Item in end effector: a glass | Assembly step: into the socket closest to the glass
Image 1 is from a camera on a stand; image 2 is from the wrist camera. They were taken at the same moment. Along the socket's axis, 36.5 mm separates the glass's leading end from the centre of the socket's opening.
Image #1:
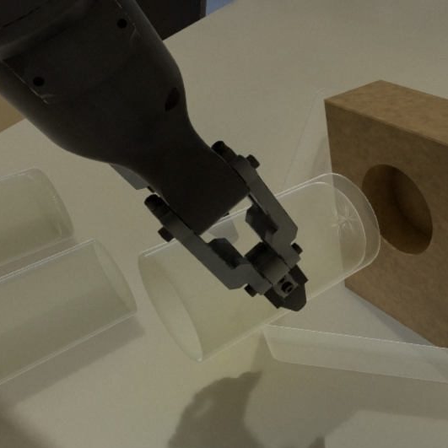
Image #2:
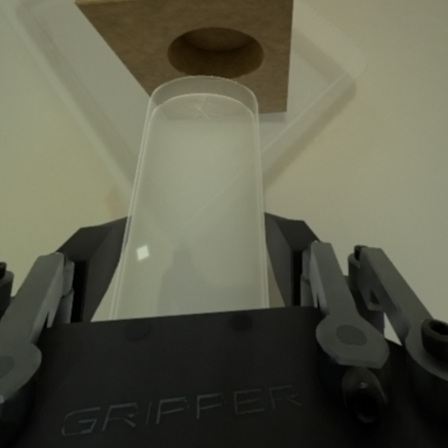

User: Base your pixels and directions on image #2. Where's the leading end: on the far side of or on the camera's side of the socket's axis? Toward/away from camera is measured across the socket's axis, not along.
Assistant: Camera's side
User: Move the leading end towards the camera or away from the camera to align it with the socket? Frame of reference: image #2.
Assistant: Away
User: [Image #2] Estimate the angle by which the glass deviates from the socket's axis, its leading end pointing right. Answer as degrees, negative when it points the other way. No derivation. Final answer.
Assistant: 0.7
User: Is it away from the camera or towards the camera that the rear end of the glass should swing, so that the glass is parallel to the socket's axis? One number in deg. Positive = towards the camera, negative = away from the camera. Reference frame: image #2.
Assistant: -0.6
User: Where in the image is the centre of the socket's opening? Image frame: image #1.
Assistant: (395, 211)
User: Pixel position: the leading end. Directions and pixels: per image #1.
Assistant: (349, 218)
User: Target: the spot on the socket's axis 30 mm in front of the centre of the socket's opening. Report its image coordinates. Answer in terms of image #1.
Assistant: (362, 229)
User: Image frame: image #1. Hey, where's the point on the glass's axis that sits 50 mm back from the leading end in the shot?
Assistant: (282, 252)
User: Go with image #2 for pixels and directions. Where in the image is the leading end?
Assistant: (205, 100)
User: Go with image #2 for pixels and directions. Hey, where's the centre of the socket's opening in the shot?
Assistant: (216, 58)
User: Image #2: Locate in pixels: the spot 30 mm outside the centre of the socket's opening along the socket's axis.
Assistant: (215, 97)
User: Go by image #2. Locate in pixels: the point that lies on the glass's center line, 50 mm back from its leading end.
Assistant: (199, 191)
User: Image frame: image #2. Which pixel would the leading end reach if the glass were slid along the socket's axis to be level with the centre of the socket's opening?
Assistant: (207, 50)
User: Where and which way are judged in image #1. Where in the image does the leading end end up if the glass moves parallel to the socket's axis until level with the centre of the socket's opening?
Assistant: (390, 196)
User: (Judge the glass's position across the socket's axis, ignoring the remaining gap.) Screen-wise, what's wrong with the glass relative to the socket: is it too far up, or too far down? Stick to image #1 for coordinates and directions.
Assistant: It's too far up on the screen.
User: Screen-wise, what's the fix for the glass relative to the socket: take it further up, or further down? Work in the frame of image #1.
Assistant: Take it further down on the screen.
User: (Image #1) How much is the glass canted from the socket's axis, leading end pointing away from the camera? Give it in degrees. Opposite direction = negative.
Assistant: 0.0
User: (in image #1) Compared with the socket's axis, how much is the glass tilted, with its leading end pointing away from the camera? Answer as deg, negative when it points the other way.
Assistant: 0.0
